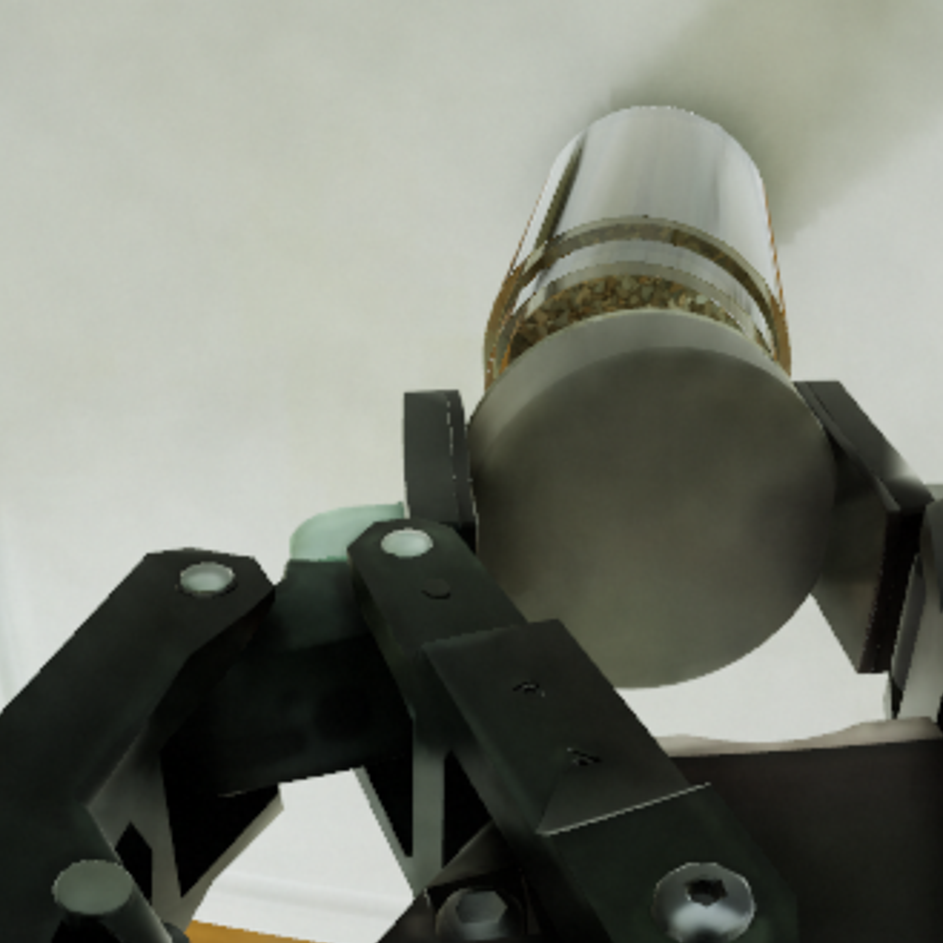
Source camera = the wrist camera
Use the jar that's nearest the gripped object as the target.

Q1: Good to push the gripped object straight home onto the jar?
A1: No. Tilt the gripped object's tail end 14° left and 3° farther from the camera, pivoting on its leading end. Shift the gripped object 2 mm left and 4 mm closer to the camera. Then slide it straight on.
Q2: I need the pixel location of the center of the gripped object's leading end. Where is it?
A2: [635, 481]
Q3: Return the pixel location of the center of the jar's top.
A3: [631, 404]
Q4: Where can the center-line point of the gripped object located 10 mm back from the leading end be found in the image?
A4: [651, 519]
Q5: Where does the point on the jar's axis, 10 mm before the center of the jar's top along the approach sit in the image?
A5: [626, 438]
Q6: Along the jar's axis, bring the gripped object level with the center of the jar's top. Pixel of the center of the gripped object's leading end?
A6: [640, 434]
